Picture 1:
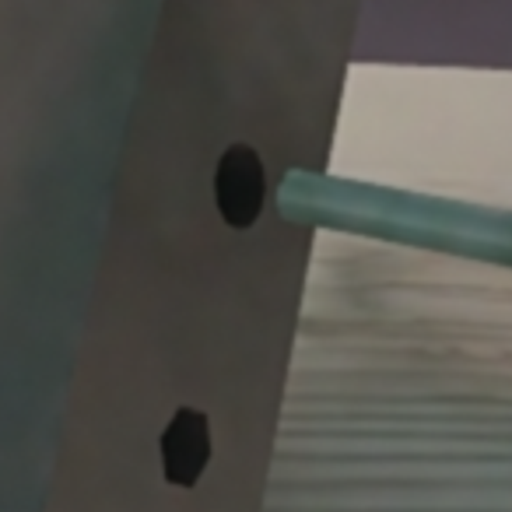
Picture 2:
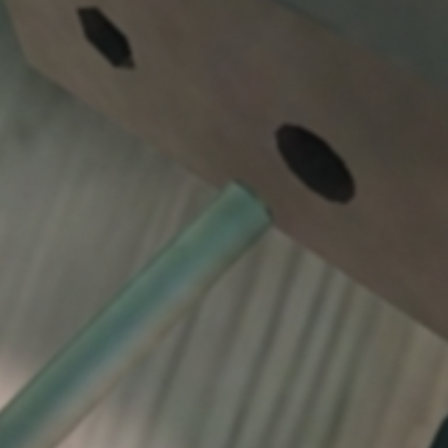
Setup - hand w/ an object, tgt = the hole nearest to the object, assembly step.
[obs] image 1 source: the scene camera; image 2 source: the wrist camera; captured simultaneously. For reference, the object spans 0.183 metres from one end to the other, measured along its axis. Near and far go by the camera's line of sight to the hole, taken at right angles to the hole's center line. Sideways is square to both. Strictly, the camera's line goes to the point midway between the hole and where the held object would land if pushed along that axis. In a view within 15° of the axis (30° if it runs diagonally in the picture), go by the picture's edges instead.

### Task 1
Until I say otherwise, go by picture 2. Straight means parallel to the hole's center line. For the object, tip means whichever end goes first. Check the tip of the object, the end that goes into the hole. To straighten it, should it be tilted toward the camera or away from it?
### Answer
Away from it
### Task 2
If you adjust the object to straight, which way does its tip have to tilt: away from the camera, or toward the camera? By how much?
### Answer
Away from the camera, 13 degrees
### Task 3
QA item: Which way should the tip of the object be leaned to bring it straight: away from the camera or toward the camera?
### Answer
The tip should be leaned 13° away from the camera.
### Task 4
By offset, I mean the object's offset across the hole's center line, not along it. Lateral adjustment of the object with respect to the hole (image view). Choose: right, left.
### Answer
Right
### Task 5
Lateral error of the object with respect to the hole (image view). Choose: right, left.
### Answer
Left
